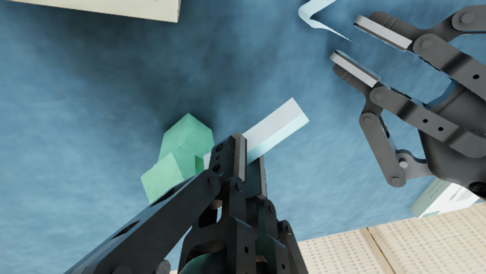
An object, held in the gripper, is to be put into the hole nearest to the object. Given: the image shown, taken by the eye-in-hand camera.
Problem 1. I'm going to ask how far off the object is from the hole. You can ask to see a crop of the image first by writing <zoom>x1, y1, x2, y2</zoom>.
<zoom>180, 110, 290, 220</zoom>
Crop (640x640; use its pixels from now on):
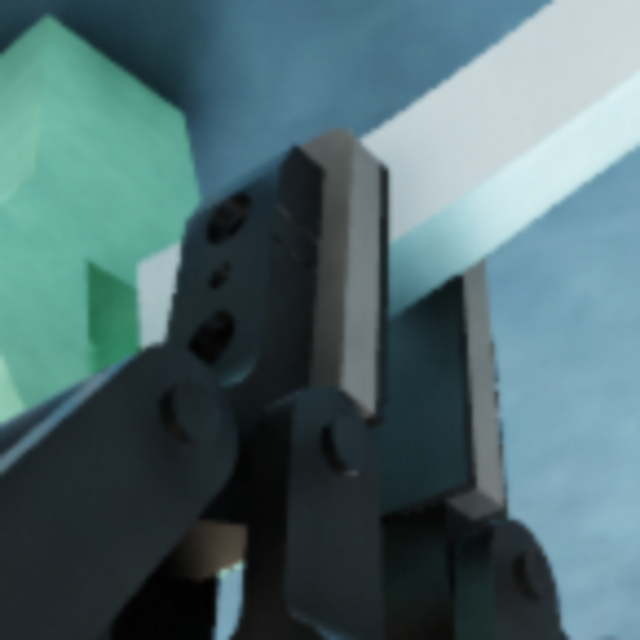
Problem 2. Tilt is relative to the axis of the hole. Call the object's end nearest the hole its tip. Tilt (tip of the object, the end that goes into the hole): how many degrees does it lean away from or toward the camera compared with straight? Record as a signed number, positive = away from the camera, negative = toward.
-2°
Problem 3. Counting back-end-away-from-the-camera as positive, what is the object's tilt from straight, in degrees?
2 degrees
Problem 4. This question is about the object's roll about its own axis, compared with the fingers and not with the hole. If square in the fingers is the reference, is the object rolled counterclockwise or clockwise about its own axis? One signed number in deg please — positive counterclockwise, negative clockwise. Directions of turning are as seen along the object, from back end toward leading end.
+2
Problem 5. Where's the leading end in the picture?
(185, 348)
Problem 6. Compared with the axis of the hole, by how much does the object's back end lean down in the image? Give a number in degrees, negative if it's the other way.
0
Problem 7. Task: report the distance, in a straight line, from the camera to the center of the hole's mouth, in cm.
16.2 cm
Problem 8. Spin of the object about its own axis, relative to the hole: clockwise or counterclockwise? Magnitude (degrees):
4 degrees clockwise
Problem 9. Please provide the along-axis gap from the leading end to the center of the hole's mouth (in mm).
4.2
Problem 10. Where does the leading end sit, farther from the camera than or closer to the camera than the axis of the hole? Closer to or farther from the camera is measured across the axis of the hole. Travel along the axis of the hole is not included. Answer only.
farther
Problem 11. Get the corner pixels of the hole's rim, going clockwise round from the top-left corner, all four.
(85, 259), (182, 316), (196, 440), (90, 386)
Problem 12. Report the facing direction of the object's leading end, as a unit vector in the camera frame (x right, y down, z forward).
[-0.77, 0.57, 0.29]
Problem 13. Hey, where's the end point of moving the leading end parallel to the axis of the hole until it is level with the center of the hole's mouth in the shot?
(162, 365)
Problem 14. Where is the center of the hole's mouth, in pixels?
(140, 348)
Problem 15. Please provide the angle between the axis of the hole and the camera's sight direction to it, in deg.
58
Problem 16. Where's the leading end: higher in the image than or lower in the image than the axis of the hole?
lower
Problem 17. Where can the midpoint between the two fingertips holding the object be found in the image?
(348, 264)
